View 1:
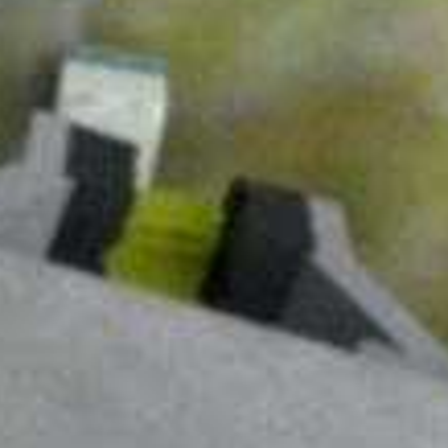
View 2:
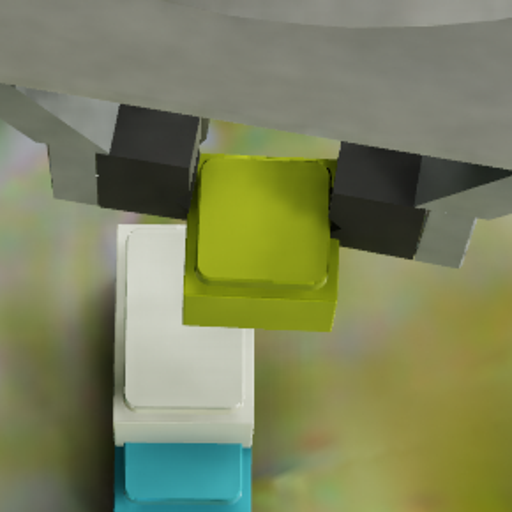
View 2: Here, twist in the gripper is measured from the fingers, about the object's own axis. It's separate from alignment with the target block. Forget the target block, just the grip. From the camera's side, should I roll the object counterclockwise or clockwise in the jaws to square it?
clockwise

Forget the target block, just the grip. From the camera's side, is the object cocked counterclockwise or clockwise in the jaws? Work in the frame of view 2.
counterclockwise

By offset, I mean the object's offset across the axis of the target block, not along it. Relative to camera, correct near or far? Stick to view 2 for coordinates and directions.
Near

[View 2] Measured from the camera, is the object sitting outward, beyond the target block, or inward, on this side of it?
Outward

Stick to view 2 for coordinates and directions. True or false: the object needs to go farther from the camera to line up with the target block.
False

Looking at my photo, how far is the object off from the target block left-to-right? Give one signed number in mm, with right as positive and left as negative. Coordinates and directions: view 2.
+8 mm

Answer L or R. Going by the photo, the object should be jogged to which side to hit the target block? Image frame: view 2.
L

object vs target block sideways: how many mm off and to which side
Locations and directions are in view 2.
8 mm, right

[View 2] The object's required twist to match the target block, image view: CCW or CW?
CCW
